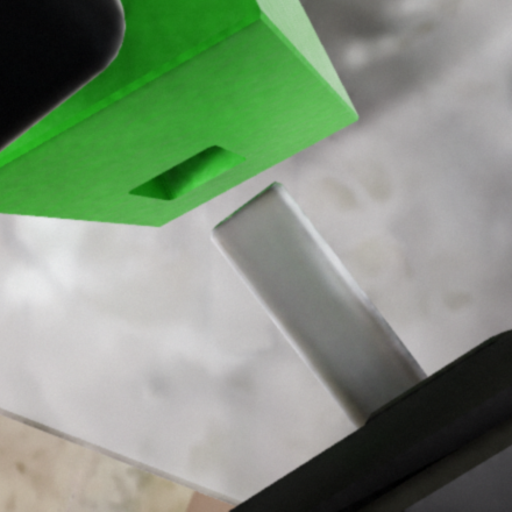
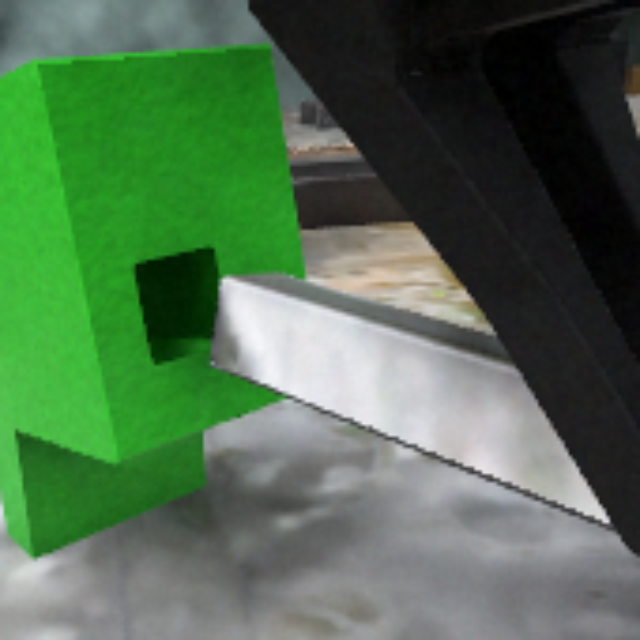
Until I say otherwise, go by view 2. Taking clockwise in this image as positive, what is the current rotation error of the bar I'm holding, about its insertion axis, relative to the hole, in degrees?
+11°

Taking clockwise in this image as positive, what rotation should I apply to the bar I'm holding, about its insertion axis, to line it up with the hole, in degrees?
-11°

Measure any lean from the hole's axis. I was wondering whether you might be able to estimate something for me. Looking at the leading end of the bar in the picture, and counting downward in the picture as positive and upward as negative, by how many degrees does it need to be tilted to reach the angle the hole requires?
+14°

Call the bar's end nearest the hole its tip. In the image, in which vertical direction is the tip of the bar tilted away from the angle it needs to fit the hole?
Up

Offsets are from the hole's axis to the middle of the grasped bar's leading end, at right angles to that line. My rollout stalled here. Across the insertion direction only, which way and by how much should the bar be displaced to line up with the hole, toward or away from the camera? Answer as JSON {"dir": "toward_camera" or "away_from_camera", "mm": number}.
{"dir": "toward_camera", "mm": 6.1}

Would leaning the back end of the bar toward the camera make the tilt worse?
No

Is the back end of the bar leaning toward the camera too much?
No

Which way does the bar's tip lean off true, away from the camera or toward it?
Toward

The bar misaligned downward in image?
Yes

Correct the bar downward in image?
No
